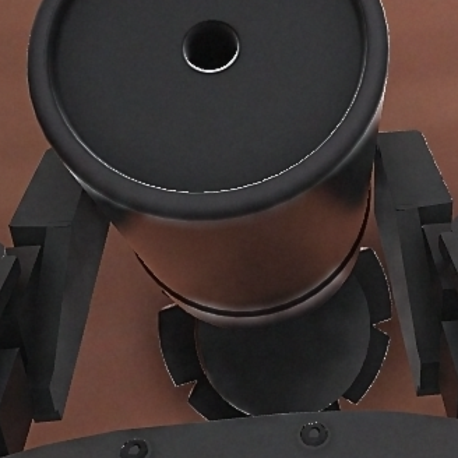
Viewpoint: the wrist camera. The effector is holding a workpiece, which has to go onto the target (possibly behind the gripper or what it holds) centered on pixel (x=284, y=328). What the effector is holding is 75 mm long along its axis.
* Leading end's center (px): (254, 215)
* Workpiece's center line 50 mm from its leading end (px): (230, 121)
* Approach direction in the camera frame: [-0.11, 0.22, 0.97]
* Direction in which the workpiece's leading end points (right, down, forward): [-0.02, 0.43, 0.90]
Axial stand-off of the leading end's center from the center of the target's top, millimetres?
Can't tell exactly when looking along the axis: about 0 to 14 mm. A look from the side would settle it.
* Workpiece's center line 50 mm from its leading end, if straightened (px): (259, 202)
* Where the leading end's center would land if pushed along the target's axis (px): (253, 217)
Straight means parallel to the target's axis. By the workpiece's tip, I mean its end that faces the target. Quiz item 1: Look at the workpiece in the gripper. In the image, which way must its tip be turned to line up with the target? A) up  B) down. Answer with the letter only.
A
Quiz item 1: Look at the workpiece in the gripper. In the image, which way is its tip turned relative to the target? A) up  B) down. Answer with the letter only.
B
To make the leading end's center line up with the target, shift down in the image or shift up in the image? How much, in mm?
Down, 21.9 mm
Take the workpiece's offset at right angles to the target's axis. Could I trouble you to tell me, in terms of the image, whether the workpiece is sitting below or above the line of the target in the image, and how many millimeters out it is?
Above, 21.9 mm
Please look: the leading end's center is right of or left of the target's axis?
Left
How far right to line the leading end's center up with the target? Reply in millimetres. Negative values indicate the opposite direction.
6.7
